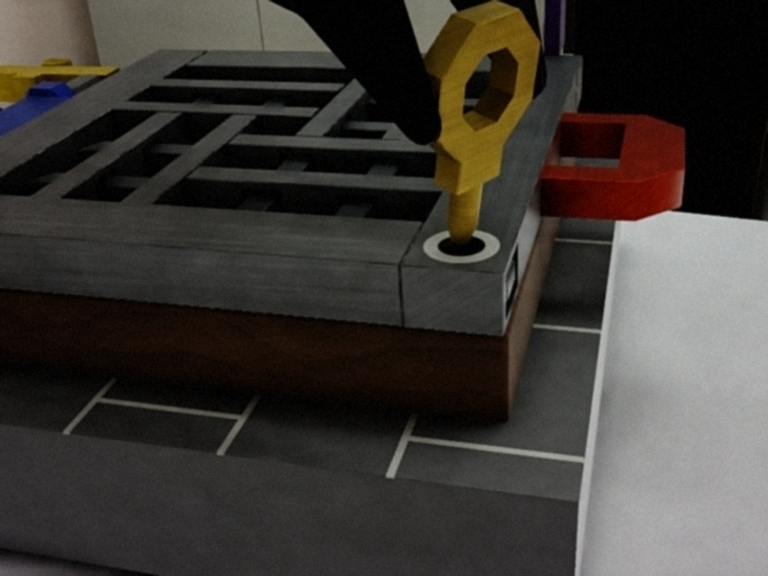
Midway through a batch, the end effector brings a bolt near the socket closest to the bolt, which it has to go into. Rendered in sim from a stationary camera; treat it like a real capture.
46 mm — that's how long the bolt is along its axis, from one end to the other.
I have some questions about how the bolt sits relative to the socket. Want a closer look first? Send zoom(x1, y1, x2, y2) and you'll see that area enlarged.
zoom(360, 80, 580, 300)
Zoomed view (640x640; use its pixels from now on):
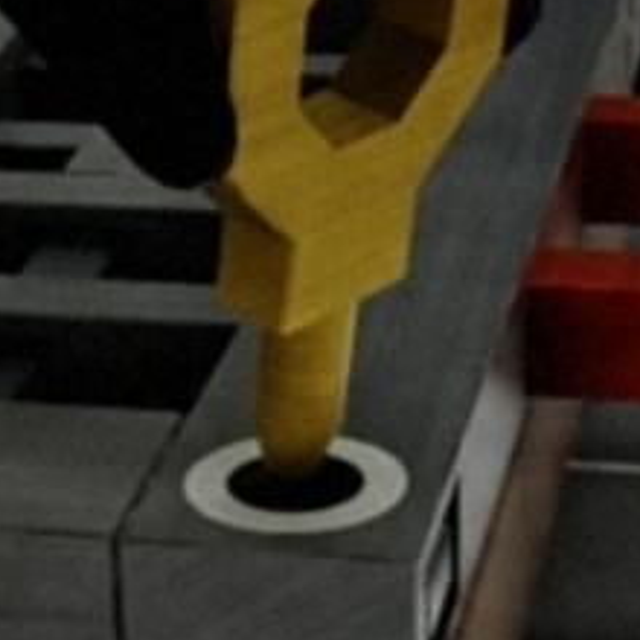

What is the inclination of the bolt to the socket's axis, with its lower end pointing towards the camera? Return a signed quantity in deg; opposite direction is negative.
-7

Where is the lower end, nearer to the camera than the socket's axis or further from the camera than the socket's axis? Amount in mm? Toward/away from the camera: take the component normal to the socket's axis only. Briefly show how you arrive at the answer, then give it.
Lower end at [291, 466], socket at [295, 482]
Gap along the axis ≈ 1.6 mm
Pushed straight in, it lands at [291, 487]
Its miss has a component of 5.8 px nearer to the camera
Scale that way ≈ 6.57 px/mm
Offset = 5.8 / 6.57 = 0.9 mm
=> nearer, 0.9 mm

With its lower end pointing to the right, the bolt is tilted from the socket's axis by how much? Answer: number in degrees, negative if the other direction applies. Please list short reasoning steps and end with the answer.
Lower end at [291, 466]
30 mm back along its center line: [338, 51]
If it were straight, that would be at [281, 28]
The difference has a component of 55.3 px to the right
At about 16.44 px/mm, that's 55.3 / 16.44 = 3.4 mm
Its upper end leans asin(3.4 / 30) = 7° that way, so its lower end points to the left
=> -7

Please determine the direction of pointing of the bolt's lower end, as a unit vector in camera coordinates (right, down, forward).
[-0.05, 0.81, 0.59]
